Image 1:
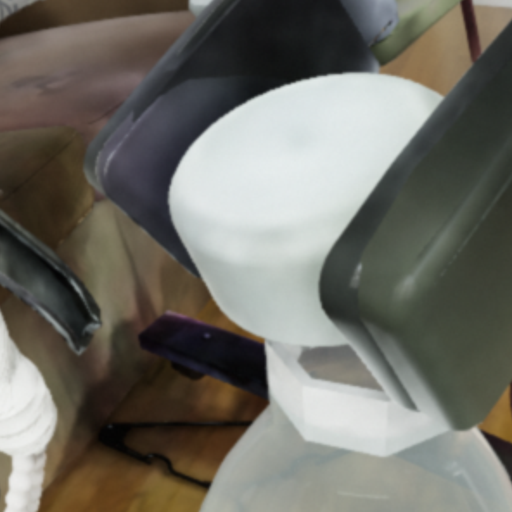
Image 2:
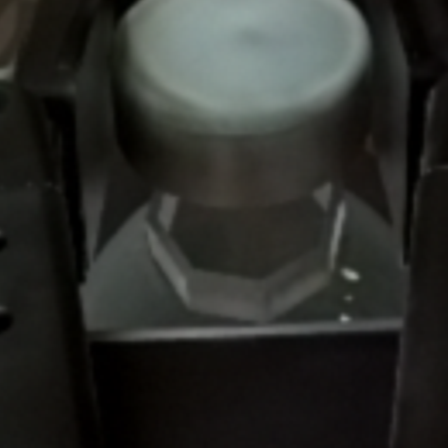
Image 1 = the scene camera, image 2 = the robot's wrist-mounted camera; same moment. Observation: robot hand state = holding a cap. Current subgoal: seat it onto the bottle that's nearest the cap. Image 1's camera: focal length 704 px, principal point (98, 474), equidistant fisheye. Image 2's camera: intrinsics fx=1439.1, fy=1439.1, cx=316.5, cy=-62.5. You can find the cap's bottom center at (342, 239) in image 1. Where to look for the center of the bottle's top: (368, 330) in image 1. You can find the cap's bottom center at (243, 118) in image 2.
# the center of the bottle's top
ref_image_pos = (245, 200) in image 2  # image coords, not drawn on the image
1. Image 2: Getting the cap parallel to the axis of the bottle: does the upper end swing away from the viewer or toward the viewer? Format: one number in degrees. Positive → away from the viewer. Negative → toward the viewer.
-16
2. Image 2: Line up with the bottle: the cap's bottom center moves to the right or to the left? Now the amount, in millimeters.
0 mm
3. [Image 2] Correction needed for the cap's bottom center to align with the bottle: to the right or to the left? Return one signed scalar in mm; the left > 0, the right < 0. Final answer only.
0
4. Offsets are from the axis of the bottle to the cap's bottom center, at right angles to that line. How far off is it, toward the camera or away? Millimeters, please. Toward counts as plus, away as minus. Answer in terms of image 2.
-3 mm
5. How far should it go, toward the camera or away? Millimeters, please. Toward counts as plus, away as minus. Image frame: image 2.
+3 mm
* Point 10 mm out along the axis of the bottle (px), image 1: (366, 255)
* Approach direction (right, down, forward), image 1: [0.25, 0.67, 0.70]
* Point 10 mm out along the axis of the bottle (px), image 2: (242, 156)
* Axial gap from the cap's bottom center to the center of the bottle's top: 13 mm
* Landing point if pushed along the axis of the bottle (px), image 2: (247, 177)
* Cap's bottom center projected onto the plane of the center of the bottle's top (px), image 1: (347, 340)
